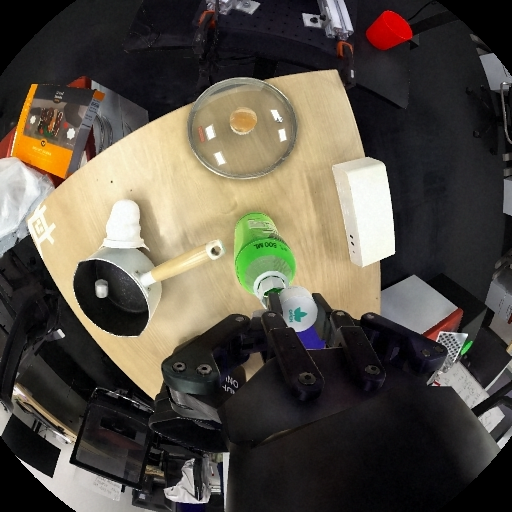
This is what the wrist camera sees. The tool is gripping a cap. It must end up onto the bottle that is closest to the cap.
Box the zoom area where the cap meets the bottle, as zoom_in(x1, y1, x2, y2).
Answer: zoom_in(240, 240, 350, 350)
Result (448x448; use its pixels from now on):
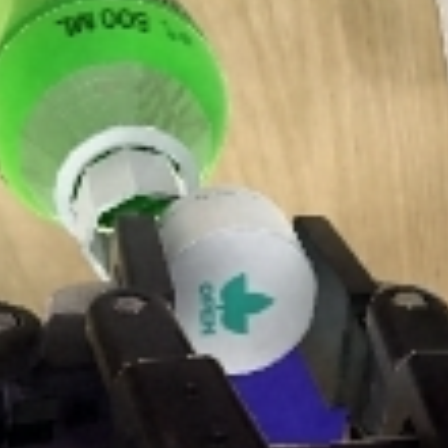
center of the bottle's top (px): (141, 239)
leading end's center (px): (218, 255)
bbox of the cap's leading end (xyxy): [143, 184, 292, 322]
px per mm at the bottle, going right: 5.0
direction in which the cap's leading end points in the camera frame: [0.01, -0.22, 0.98]
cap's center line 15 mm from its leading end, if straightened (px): (237, 302)
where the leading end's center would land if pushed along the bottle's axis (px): (208, 230)
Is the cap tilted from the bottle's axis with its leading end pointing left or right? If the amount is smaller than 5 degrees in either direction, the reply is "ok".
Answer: ok
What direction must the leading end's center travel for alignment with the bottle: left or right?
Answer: left
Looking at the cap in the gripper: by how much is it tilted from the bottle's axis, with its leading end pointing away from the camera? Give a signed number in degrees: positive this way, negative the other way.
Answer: 11.3
